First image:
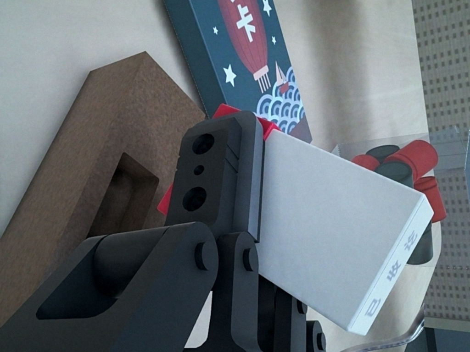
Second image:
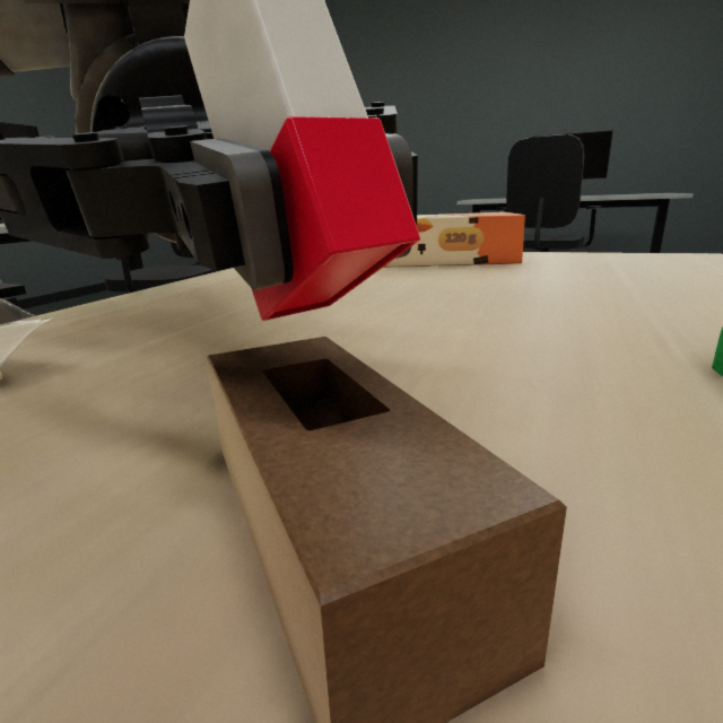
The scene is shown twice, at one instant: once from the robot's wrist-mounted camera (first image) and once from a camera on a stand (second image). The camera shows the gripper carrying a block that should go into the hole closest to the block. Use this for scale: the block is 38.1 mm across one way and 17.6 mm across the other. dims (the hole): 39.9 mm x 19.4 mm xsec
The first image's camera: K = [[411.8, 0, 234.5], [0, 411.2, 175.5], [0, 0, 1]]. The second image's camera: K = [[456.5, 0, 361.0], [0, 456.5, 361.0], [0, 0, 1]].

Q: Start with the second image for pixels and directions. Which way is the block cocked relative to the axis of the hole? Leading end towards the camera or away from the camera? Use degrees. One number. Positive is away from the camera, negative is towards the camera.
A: -23
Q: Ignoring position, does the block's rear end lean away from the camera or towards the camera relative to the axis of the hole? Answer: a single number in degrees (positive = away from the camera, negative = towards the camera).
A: +23
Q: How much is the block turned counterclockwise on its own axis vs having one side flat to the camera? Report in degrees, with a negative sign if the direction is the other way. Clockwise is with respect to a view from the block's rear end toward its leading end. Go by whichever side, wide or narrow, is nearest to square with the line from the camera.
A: +29
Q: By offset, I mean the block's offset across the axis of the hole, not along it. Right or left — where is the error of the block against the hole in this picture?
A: Right
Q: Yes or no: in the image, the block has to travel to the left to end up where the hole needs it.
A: Yes
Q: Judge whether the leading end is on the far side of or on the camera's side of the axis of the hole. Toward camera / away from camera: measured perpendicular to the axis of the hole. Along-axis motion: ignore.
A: camera's side
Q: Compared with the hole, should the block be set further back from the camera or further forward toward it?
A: Further back
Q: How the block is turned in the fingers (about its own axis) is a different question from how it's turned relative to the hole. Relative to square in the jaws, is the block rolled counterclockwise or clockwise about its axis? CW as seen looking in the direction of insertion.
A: counterclockwise
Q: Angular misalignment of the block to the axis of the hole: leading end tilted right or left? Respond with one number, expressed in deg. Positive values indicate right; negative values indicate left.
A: +14
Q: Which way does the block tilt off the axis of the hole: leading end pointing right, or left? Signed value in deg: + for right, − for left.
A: +14
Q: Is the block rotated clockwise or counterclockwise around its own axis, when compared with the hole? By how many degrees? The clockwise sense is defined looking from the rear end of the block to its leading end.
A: 8 degrees counterclockwise
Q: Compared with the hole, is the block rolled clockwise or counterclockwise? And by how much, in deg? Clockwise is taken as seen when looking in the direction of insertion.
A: 8 degrees counterclockwise
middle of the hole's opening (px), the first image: (122, 215)
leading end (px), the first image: (205, 166)
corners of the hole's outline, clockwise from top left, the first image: (123, 150), (160, 179), (121, 283), (75, 261)
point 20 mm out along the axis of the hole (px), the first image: (165, 214)
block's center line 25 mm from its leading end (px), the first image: (261, 196)
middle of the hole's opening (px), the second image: (318, 388)
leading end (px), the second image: (330, 286)
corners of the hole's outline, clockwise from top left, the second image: (261, 370), (326, 358), (391, 410), (307, 431)
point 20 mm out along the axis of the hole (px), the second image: (313, 309)
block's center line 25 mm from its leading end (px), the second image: (290, 164)
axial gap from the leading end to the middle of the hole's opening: 28 mm
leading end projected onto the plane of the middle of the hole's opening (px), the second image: (338, 418)
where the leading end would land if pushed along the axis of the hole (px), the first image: (144, 173)
